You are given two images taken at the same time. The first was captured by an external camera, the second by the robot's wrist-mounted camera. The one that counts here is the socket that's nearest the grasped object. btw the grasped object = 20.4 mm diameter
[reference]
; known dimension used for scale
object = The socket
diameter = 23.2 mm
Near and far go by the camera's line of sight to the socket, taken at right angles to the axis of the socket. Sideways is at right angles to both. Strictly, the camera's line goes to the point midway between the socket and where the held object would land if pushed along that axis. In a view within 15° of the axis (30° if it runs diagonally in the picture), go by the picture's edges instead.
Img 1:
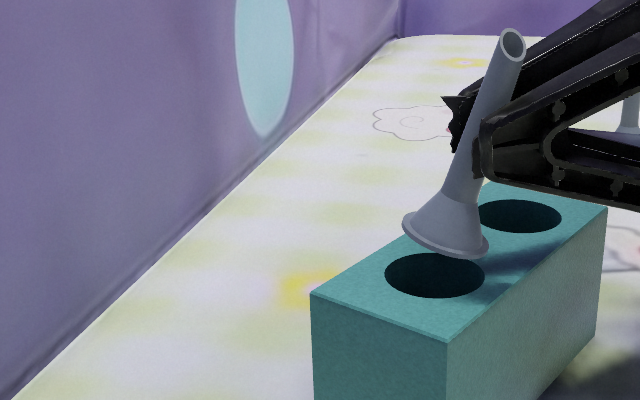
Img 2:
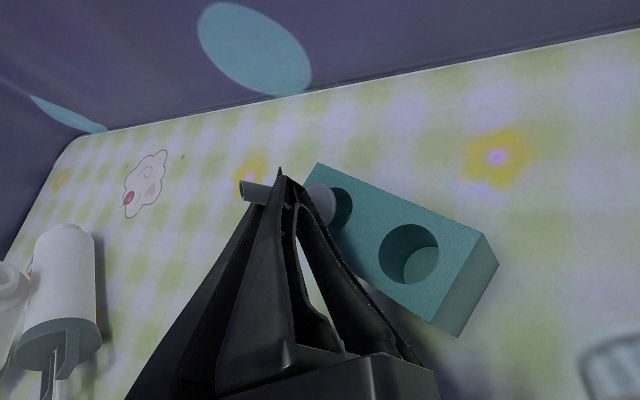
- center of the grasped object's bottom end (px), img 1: [444, 236]
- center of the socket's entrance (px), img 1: [434, 274]
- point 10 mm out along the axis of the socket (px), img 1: [435, 235]
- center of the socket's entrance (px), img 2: [329, 210]
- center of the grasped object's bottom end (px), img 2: [315, 206]
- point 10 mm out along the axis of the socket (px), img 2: [317, 201]
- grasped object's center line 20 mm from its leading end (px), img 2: [288, 200]
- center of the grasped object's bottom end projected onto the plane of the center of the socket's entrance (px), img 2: [327, 215]
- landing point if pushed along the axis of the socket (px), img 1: [443, 276]
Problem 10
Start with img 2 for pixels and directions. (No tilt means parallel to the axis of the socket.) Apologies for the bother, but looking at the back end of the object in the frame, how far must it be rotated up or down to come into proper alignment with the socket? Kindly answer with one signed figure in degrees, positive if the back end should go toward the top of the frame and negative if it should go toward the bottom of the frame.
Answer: +13°
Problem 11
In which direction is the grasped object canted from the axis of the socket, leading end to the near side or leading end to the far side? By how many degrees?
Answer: 11° to the far side
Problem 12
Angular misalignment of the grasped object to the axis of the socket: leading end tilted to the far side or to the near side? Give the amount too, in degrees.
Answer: 11° to the far side
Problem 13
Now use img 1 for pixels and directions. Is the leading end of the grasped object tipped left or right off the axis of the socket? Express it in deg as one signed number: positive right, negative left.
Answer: -17
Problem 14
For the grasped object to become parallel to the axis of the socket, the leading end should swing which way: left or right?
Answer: right
